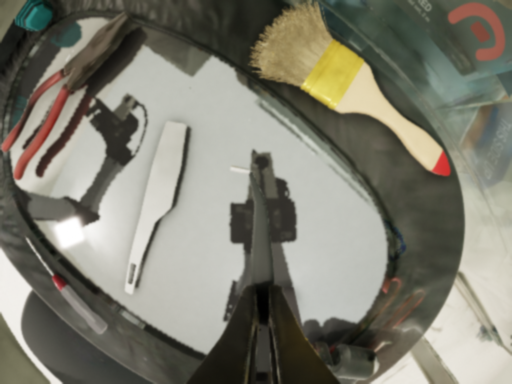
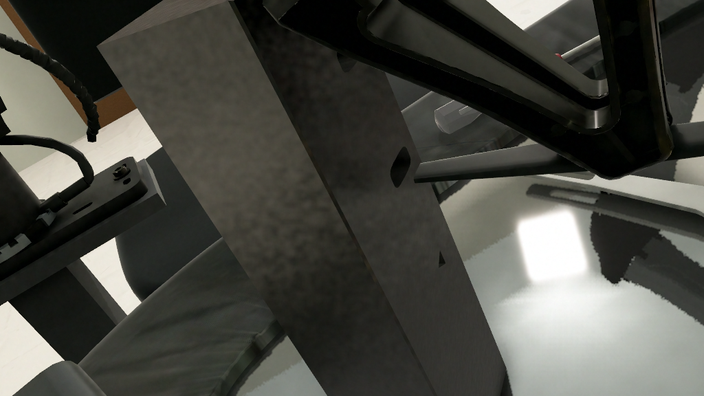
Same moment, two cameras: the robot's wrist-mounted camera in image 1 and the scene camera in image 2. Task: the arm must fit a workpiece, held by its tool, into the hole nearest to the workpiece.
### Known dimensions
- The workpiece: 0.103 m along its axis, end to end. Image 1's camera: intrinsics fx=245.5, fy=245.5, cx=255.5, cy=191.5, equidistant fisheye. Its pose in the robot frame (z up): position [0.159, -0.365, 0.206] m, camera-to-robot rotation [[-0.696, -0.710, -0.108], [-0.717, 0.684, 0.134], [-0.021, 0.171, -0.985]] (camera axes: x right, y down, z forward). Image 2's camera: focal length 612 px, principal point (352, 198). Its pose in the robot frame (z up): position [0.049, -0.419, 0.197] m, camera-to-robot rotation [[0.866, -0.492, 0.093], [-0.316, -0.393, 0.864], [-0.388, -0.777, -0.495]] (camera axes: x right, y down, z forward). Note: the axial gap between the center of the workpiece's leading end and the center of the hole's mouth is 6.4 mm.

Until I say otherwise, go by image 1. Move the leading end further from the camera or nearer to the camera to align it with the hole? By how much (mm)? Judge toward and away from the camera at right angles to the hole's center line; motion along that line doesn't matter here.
0.3 mm further
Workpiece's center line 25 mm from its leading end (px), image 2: (518, 160)
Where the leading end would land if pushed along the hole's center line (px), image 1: (264, 377)
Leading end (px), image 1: (264, 370)
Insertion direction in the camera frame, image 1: [0.01, 0.99, 0.17]
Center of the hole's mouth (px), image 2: (400, 166)
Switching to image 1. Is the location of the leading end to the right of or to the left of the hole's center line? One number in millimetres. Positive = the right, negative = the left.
4.2
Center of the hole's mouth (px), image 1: (256, 376)
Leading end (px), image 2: (418, 173)
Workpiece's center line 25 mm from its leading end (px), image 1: (263, 338)
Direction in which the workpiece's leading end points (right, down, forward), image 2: [-0.86, 0.09, 0.51]
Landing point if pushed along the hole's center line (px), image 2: (395, 175)
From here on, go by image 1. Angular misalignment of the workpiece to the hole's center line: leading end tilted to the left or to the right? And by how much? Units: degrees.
1° right
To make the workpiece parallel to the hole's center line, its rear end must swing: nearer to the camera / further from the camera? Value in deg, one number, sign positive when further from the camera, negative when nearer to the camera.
-1
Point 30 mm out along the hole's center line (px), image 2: (515, 151)
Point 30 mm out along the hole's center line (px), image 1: (255, 340)
